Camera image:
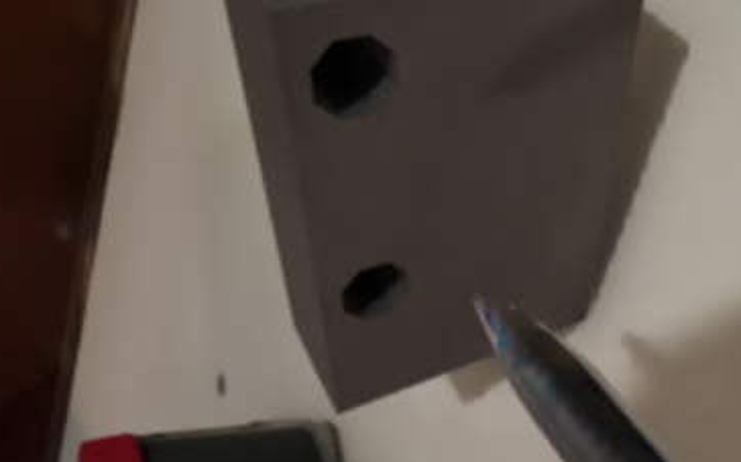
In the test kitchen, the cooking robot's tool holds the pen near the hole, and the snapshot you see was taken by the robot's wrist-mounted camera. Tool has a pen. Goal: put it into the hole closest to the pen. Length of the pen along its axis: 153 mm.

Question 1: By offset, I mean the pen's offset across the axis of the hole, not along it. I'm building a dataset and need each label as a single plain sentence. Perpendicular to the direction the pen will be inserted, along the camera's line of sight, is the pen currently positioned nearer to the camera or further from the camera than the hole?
It is positioned further from the camera.
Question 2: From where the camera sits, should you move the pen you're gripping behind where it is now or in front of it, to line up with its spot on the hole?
In front
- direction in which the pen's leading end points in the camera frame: [-0.53, -0.55, 0.65]
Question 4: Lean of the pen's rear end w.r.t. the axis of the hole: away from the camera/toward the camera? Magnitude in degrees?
toward, 7°
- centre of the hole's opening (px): [355, 78]
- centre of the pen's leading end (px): [478, 294]
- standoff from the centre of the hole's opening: 31.6 mm
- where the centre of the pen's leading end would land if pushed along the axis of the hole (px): [370, 140]
